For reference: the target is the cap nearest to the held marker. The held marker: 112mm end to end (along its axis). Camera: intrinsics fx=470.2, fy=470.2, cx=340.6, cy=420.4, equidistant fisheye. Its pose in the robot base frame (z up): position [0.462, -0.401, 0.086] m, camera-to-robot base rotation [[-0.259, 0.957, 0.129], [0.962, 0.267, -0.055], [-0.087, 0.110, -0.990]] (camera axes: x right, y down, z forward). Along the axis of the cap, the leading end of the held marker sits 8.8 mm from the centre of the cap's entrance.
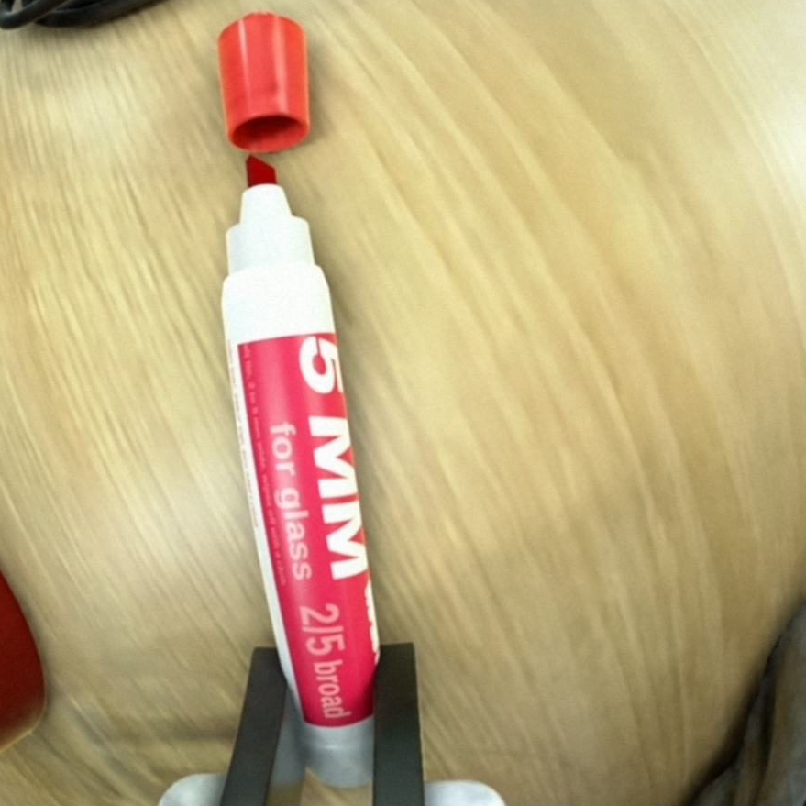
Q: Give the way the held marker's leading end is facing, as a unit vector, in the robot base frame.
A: [-0.92, -0.39, 0.01]
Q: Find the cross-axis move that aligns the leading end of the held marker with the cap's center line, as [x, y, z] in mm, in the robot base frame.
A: [-0.3, 0.9, -7.9]
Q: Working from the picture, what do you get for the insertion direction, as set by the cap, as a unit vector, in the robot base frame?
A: [-0.93, -0.37, 0.00]
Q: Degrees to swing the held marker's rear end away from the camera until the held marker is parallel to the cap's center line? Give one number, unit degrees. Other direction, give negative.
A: 0
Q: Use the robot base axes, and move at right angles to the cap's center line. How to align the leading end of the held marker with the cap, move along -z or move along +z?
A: -z
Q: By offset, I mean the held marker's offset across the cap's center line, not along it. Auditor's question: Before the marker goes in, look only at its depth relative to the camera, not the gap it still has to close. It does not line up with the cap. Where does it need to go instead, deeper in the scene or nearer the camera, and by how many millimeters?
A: Deeper in the scene, 8 mm
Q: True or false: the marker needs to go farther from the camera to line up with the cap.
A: True
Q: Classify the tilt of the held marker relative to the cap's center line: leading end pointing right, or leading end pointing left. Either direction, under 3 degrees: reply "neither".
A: neither
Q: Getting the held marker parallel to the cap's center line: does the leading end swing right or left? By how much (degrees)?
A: 1 degree right
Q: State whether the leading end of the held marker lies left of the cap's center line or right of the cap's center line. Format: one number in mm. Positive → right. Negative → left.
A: -3
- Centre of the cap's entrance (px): (267, 134)
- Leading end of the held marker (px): (254, 157)
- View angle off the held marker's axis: 63 degrees
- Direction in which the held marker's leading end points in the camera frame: [-0.13, -0.99, -0.10]
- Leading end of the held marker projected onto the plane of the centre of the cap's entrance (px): (251, 114)
